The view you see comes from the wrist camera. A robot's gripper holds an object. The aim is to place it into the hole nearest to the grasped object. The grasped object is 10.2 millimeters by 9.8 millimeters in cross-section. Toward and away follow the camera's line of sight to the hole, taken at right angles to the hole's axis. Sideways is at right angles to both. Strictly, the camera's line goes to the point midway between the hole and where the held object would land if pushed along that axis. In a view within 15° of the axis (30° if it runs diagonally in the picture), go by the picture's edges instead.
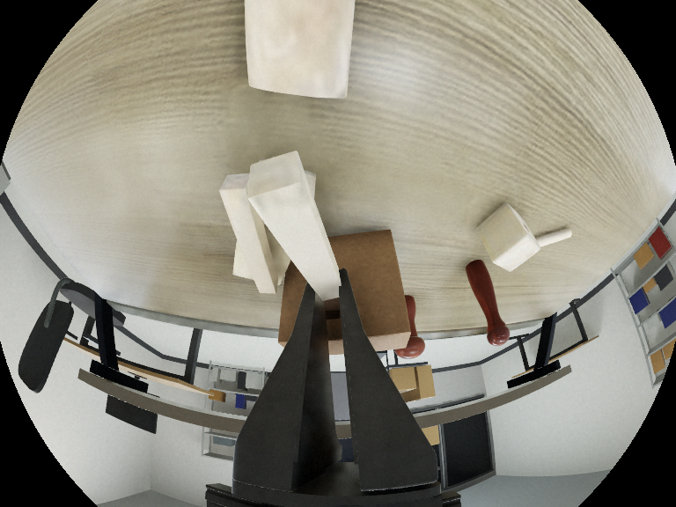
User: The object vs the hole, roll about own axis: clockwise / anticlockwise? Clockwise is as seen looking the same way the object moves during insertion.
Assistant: Anticlockwise
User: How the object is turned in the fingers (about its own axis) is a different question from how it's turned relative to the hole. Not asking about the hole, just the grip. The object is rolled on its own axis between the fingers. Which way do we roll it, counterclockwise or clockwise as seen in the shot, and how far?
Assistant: Clockwise, 8°
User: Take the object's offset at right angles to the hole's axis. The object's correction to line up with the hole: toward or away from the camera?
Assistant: Away
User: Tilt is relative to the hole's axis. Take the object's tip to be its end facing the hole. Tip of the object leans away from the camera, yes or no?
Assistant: Yes
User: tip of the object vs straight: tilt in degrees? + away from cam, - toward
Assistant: +12°
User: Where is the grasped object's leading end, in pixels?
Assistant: [331, 288]
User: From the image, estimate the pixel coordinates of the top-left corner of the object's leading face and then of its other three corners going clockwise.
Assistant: [318, 280], [341, 275], [345, 295], [322, 301]
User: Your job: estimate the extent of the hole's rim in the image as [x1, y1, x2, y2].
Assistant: [312, 295, 340, 320]
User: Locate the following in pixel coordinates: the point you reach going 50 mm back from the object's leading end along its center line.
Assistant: [299, 225]
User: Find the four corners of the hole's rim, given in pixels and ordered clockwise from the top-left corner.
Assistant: [313, 297], [339, 295], [340, 318], [312, 320]
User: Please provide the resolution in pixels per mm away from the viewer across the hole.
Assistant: 1.7
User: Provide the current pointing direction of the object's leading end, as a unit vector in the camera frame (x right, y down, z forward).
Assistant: [0.14, 0.44, 0.89]
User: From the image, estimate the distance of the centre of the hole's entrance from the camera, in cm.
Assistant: 12.3 cm
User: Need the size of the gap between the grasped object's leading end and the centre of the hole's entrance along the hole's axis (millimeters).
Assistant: 20.0 mm
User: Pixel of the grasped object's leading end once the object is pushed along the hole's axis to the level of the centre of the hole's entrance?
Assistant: [339, 307]
